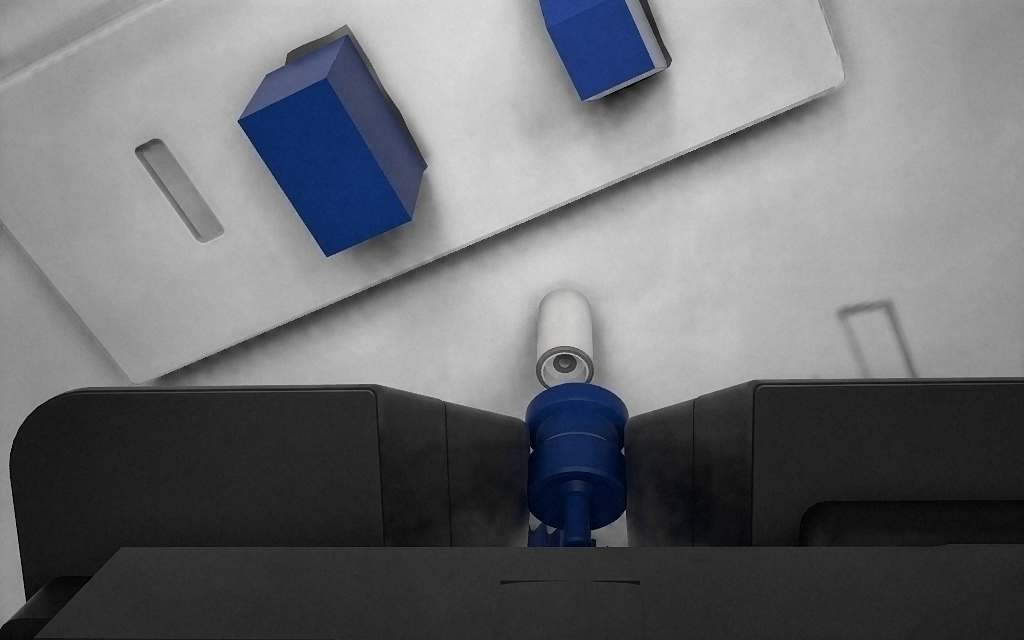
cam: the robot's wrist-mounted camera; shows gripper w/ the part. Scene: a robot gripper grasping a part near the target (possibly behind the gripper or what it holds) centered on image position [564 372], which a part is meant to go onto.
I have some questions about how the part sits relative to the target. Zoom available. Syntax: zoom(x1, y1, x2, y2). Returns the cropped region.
zoom(420, 280, 700, 560)
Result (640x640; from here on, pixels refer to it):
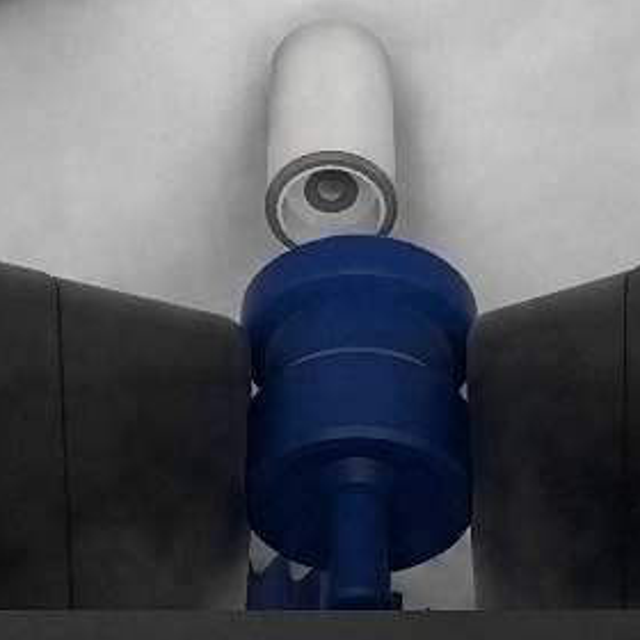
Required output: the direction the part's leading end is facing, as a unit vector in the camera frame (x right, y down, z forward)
[0.04, -0.67, 0.74]
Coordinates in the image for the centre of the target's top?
(331, 210)
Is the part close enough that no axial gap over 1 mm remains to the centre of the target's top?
No
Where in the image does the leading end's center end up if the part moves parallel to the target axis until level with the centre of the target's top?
(357, 231)
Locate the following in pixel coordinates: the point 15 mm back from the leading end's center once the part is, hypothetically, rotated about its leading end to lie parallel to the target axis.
(361, 473)
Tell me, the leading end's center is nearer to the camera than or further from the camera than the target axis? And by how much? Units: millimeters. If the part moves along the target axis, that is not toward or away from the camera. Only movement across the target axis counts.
2 mm further
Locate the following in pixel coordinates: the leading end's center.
(358, 312)
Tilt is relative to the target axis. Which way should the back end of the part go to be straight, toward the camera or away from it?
Toward the camera, by 10°.
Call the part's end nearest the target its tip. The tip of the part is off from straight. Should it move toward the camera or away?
away
